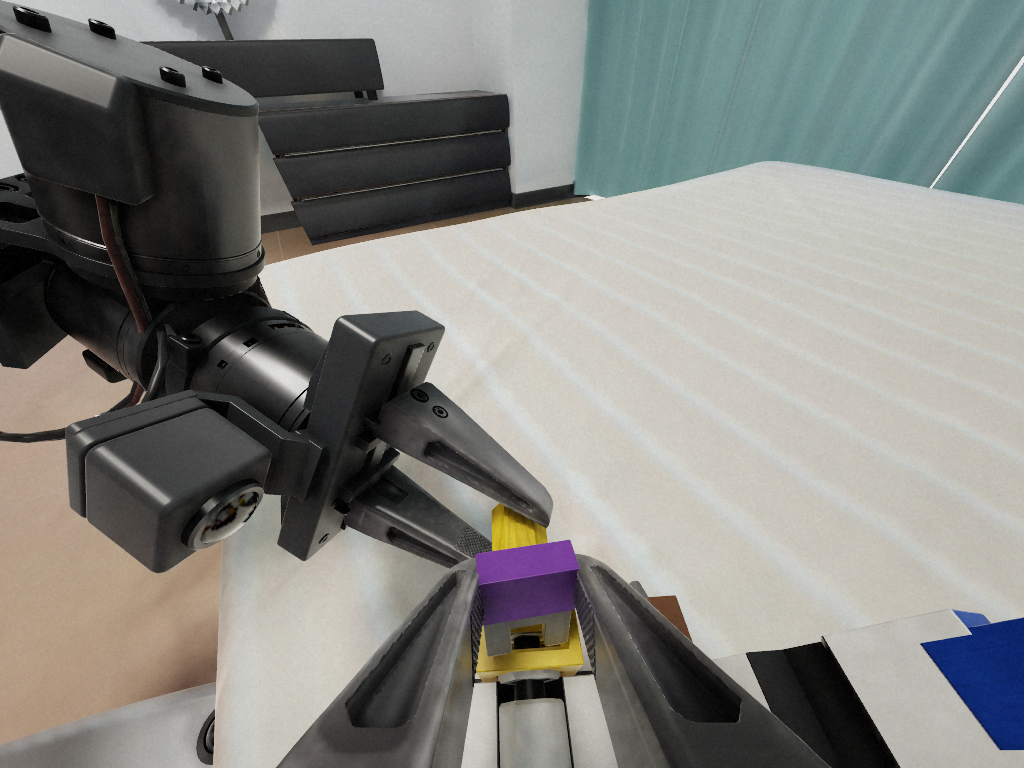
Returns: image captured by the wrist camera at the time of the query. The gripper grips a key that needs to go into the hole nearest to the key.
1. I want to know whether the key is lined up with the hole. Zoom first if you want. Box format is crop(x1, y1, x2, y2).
crop(440, 520, 600, 680)
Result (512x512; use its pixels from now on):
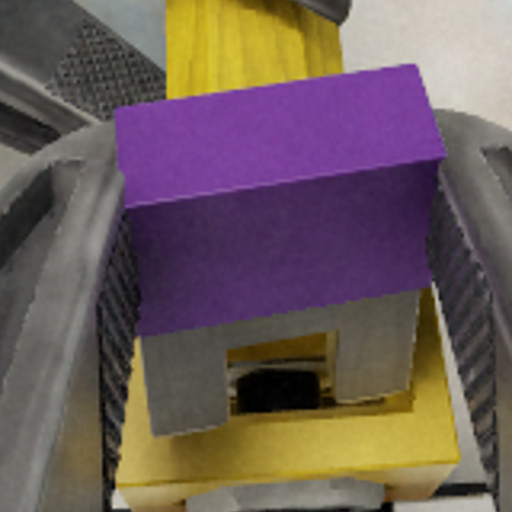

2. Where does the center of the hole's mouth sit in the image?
(281, 378)

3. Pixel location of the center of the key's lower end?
(278, 405)

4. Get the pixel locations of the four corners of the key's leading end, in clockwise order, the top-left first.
(158, 410), (390, 368), (398, 400), (160, 444)

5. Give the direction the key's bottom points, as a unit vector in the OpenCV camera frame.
[0.02, 0.87, 0.49]

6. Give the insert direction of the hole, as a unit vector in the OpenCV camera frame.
[0.02, 0.72, 0.69]

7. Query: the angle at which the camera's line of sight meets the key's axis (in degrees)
22

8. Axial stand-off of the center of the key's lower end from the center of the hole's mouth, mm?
Unclear when looking along the axis: probably 0 to 11 mm. A look from the side would settle it.

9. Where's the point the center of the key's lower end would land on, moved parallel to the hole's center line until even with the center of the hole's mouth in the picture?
(278, 407)

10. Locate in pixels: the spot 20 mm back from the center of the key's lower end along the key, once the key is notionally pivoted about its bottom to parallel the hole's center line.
(281, 359)

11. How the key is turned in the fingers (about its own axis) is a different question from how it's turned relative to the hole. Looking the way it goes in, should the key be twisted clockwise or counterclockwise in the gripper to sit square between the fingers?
It should be twisted clockwise in the gripper.

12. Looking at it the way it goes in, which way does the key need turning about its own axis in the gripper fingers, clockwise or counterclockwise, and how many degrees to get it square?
8° clockwise

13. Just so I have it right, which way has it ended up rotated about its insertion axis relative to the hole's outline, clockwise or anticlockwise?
Anticlockwise

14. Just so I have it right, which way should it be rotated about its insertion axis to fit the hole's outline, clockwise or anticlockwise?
Clockwise

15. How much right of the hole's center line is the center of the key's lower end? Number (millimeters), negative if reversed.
-0.3

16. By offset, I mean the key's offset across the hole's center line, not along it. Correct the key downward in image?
No

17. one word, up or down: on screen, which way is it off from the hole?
down

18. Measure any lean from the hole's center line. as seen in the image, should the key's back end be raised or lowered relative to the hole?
it should be lowered.

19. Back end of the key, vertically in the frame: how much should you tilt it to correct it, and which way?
14°, down
